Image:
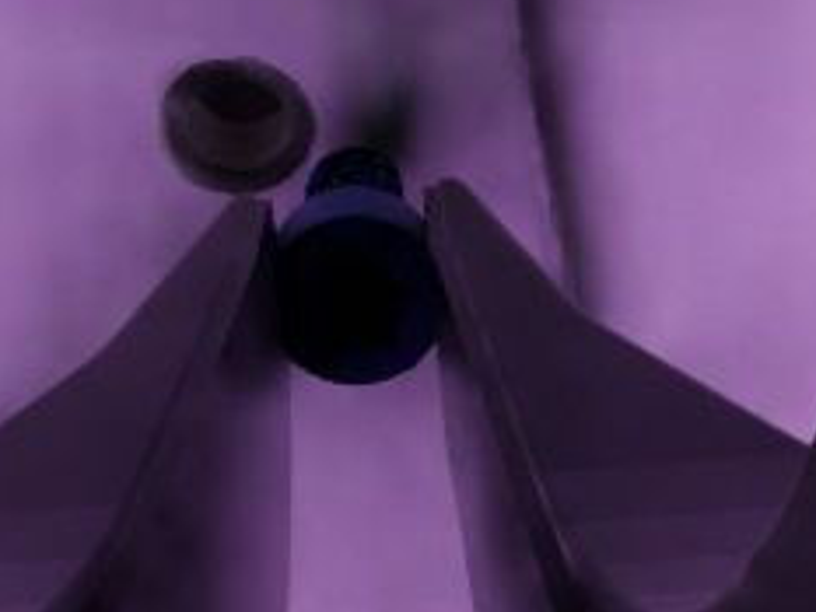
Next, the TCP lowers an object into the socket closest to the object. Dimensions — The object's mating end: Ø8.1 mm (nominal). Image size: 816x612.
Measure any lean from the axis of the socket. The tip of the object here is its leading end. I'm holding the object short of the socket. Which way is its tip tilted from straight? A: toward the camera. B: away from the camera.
B
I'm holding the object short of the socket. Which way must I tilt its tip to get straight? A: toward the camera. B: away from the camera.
A
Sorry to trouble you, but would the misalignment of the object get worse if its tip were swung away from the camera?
Yes
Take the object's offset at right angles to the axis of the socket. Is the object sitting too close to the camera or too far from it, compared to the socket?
Too far
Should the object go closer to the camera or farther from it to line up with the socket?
Closer
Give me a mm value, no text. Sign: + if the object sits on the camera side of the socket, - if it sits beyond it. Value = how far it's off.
-3.9
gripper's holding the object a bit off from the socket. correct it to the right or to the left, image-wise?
to the left
